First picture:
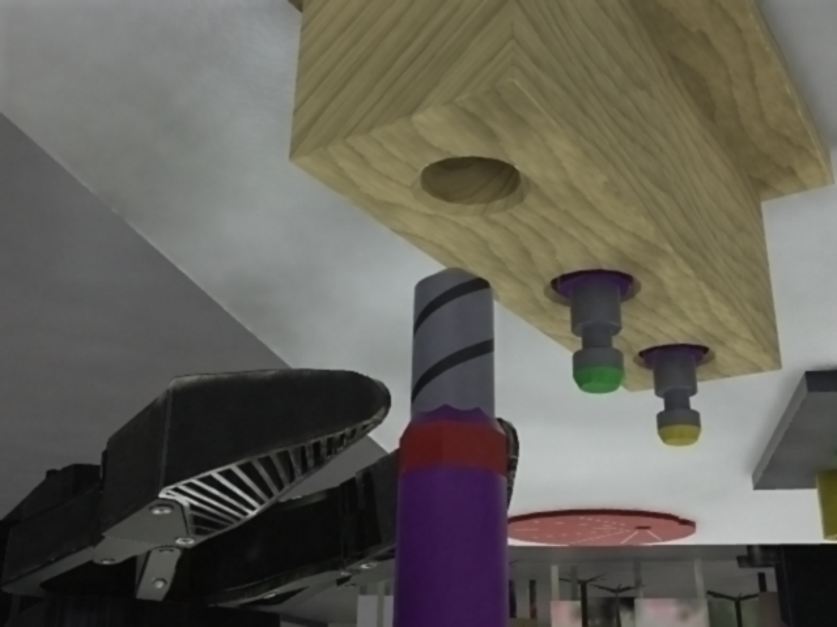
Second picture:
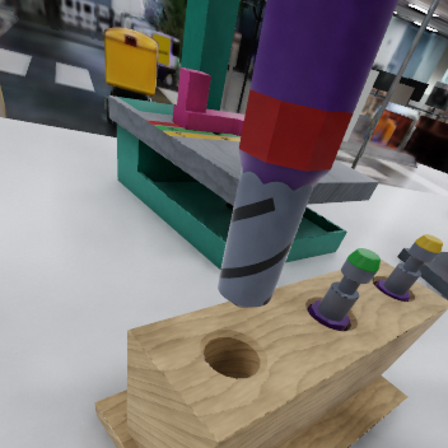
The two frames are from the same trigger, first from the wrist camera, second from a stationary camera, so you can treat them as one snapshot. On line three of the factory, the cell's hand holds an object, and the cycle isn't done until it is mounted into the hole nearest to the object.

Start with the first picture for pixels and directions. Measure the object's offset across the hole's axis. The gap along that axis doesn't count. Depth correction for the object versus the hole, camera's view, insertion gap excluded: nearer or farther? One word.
farther
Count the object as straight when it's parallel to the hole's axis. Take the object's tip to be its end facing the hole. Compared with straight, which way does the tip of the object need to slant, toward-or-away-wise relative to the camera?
Toward the camera
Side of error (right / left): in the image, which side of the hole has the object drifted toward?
Left
